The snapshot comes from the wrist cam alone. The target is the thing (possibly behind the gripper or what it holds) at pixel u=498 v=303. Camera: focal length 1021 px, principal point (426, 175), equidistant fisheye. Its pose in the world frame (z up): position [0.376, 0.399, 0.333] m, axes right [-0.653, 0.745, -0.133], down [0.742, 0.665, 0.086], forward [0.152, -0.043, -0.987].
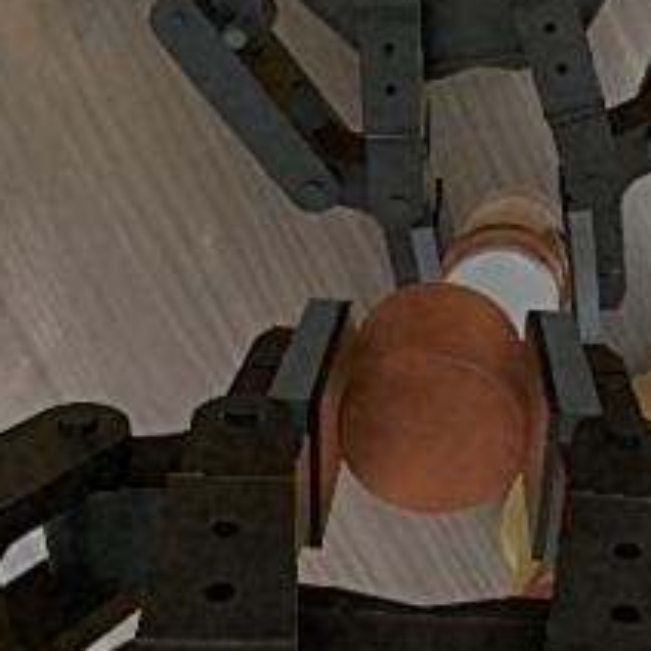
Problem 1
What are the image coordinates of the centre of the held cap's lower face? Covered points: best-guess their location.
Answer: (437, 361)
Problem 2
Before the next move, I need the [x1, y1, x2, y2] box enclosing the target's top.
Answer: [440, 246, 557, 360]
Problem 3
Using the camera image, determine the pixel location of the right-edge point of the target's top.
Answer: (557, 305)
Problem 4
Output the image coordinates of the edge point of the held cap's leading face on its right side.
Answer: (523, 360)
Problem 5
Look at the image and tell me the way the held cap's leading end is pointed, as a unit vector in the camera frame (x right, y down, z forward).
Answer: [0.03, -0.26, 0.97]
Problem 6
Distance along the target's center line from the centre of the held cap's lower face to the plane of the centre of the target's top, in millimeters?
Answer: Can't tell exactly when looking along the axis: roughly 34 to 55 mm. A side view would help.
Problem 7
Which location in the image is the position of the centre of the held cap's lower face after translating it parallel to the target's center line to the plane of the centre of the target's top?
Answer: (461, 310)
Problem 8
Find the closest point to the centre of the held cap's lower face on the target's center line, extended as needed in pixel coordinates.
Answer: (483, 353)
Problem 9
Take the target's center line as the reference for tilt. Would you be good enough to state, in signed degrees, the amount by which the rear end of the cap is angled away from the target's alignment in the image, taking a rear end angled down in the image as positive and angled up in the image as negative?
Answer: +10°
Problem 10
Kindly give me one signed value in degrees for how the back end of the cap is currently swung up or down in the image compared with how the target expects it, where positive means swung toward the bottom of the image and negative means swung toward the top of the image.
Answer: +10°
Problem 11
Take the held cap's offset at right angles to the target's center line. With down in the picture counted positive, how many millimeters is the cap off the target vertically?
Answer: 1.5 mm
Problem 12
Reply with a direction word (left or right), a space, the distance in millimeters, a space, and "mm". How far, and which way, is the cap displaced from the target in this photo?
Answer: left 7.3 mm
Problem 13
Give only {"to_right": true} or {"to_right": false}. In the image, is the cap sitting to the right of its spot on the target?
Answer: {"to_right": false}
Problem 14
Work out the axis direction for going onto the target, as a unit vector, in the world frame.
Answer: [0.00, 0.00, -1.00]
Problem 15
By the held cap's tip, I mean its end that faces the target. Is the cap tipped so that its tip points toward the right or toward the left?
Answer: Its tip points toward the left.
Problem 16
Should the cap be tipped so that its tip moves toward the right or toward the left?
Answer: Its tip should move toward the right.
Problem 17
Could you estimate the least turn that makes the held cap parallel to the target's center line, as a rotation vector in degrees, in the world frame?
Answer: [11, -4, 0]
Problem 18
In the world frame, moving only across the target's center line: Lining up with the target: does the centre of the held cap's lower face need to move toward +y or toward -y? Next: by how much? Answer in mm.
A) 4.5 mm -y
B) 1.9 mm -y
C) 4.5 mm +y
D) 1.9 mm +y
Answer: C
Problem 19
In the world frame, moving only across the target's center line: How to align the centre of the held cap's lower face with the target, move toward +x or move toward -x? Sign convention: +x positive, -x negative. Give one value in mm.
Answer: -6.0
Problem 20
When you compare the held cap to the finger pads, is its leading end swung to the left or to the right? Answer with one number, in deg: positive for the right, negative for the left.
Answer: 0
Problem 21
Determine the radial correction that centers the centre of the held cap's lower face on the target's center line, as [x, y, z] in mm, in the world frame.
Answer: [-6.0, 4.5, 0.0]
